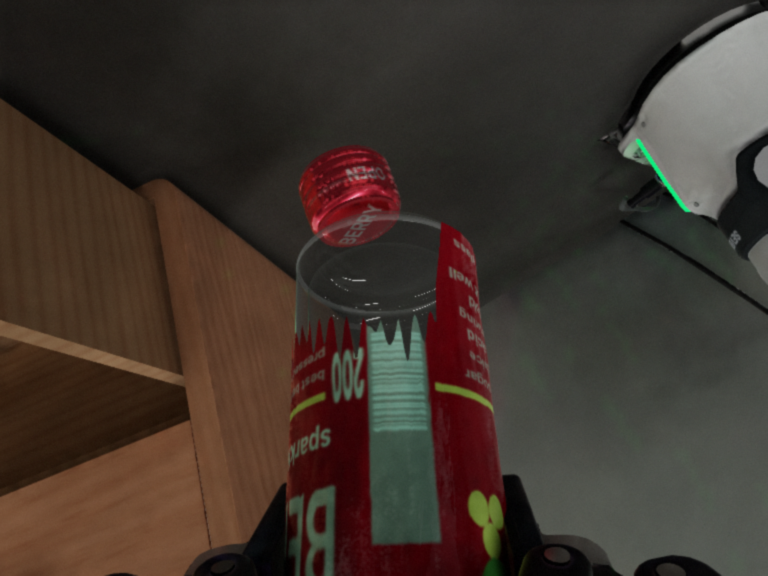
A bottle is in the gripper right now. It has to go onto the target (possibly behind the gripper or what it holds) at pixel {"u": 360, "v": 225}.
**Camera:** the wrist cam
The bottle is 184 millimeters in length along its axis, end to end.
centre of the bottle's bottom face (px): (384, 259)
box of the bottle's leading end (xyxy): [303, 206, 466, 301]
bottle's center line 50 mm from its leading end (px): (391, 416)
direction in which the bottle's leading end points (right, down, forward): [-0.03, -0.85, 0.53]
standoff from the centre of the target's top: 6.5 mm
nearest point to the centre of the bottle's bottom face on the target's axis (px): (366, 244)
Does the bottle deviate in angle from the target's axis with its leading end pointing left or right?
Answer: right
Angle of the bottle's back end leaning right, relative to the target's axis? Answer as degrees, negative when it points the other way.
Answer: -14
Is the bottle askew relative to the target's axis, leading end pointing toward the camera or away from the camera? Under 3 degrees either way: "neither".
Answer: away
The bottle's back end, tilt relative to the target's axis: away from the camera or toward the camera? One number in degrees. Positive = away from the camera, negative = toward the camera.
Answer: -10
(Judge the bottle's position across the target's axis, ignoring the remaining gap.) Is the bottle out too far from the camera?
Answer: Yes
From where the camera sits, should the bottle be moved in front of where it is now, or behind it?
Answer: in front
